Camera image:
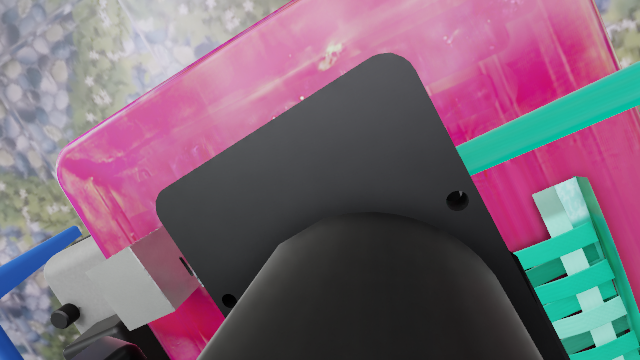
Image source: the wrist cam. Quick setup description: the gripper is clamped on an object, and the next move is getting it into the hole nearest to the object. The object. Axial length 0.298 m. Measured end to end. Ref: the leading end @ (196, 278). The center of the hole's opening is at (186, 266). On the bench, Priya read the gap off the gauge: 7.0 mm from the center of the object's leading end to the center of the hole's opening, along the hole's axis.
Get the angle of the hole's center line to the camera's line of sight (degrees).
42.6

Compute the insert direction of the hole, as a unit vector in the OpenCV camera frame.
[-0.82, 0.44, 0.36]

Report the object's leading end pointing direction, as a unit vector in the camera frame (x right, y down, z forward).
[-0.81, 0.41, 0.42]

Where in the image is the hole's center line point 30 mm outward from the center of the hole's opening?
(215, 251)

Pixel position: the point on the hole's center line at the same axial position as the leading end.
(192, 262)

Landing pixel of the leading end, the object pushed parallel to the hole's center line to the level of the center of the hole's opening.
(189, 281)

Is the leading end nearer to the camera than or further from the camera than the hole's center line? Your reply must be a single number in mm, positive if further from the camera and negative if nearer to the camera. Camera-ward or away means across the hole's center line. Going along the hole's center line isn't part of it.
-2

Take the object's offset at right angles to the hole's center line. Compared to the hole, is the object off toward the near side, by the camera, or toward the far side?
Toward the near side, 2 mm.

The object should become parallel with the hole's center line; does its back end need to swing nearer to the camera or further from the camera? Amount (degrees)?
3.5° further

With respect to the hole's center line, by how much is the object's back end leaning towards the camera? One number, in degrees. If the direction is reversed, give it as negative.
3.5
